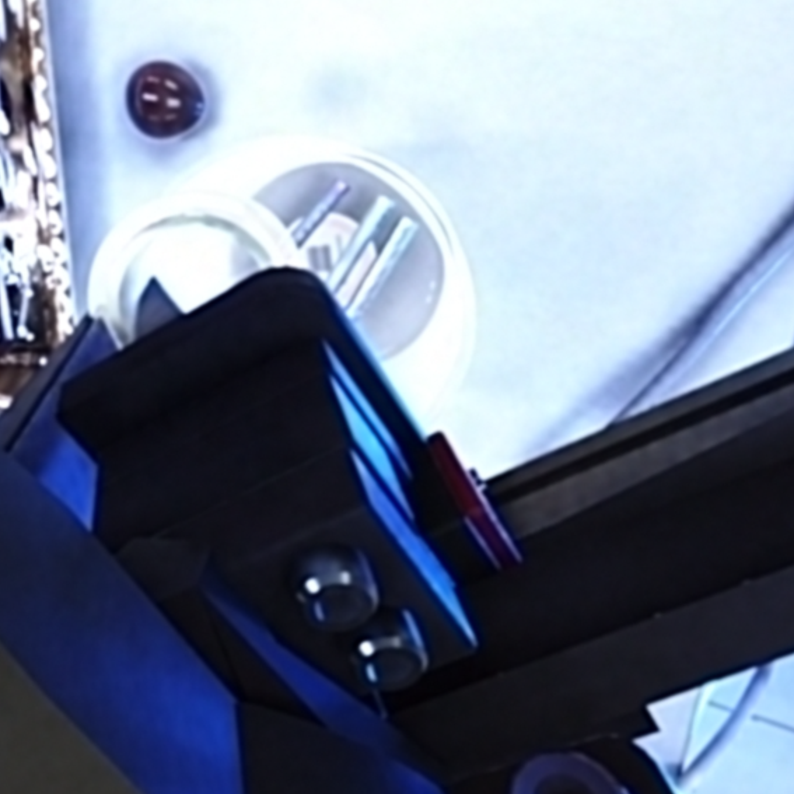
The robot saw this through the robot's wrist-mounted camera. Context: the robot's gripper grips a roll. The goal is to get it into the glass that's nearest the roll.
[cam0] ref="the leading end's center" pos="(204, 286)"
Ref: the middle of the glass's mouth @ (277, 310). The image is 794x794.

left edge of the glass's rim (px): (127, 298)
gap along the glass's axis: 16 mm
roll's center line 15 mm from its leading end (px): (194, 300)
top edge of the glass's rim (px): (281, 145)
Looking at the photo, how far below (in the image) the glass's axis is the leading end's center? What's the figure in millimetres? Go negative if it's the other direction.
-7
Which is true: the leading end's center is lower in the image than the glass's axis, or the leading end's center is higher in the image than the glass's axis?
higher
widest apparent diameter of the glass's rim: 335 px
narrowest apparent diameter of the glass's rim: 313 px
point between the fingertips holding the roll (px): (137, 308)
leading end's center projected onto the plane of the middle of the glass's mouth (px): (226, 275)
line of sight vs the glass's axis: 16.6°
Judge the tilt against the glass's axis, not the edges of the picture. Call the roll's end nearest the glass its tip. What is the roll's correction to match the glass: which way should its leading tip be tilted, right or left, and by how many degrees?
Right, 10.7 degrees
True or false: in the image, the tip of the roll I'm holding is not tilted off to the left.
False
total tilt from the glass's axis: 10.8°
